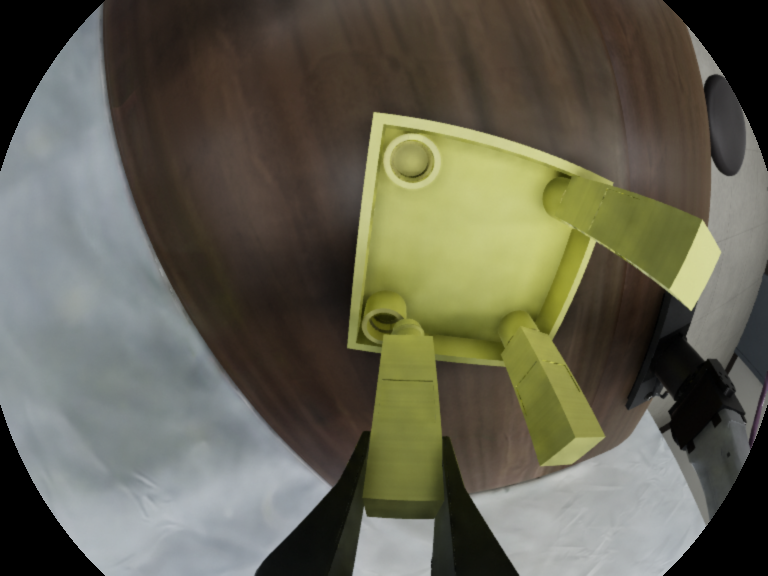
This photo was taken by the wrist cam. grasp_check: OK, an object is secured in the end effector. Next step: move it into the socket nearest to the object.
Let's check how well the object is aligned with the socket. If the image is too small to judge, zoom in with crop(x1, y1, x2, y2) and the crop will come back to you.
crop(330, 290, 470, 430)
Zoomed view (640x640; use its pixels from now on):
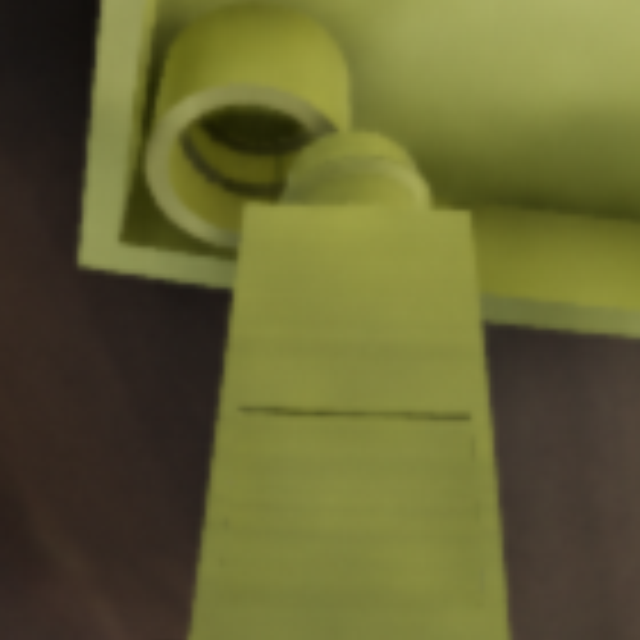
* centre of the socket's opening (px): (247, 170)
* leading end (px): (352, 182)
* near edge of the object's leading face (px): (356, 127)
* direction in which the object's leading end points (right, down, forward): [0.08, -0.47, 0.88]
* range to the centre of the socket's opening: 19.7 cm
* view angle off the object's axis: 37°
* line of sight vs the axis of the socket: 36°
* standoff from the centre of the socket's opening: 0.7 mm
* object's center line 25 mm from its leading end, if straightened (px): (354, 289)
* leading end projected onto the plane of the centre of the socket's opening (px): (352, 180)
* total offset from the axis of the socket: 16.5 mm
